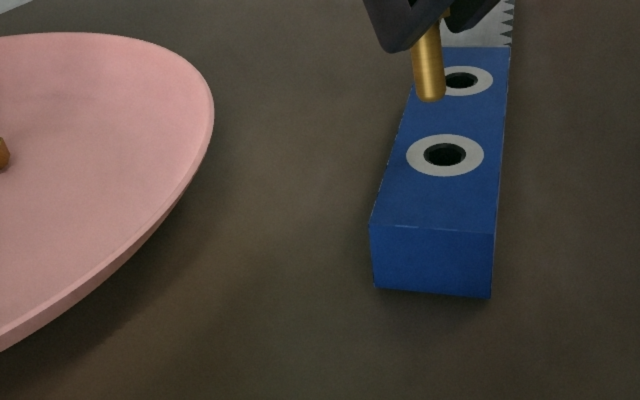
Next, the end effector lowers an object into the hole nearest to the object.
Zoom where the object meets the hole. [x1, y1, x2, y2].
[380, 20, 560, 200]
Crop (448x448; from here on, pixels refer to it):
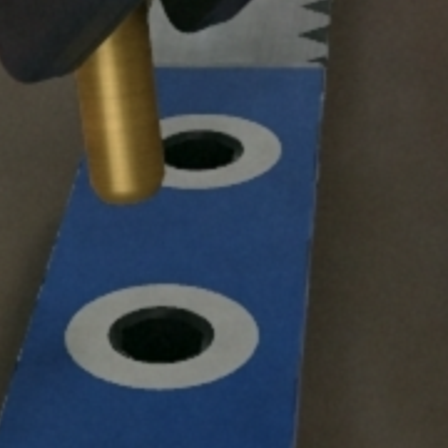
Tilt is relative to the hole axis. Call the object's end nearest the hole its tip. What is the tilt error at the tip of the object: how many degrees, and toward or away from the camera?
11° toward the camera
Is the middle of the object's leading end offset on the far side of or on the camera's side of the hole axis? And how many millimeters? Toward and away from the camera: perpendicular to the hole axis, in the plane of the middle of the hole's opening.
4.1 mm to the far side
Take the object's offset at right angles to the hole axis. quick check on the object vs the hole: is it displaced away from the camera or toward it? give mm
away from the camera, 4.1 mm
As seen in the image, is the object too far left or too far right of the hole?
Too far left
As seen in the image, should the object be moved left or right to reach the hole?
Right
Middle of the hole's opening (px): [160, 334]
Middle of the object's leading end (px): [130, 195]
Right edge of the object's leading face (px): [165, 191]
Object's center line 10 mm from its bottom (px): [118, 104]
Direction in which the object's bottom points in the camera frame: [0.19, 0.89, 0.42]
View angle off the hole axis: 57 degrees
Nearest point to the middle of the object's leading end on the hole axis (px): [160, 213]
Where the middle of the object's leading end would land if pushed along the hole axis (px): [131, 315]
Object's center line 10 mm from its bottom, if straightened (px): [129, 110]
